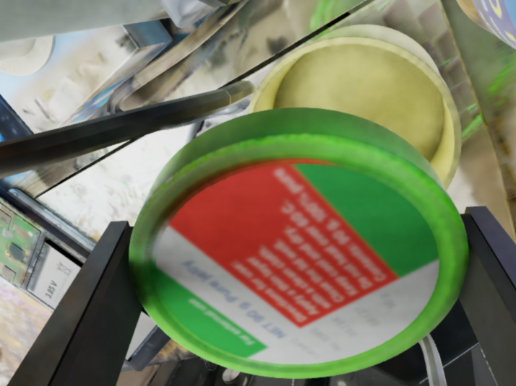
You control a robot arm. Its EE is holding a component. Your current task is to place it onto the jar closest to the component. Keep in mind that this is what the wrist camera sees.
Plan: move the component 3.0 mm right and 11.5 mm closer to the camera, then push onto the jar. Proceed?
Not yet. Swing the component's rear end 16 deg left, pivoting on its leading end. Then make that move, and slide it straight on.

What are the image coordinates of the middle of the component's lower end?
(293,250)

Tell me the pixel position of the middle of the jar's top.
(343,151)

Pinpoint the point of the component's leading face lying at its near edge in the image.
(346,112)

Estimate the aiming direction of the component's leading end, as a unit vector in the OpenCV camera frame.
[0.03, -0.58, 0.81]

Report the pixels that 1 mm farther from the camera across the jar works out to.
3.1

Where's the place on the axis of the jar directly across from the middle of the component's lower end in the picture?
(320,217)

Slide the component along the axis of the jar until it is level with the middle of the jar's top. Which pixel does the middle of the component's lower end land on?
(322,180)
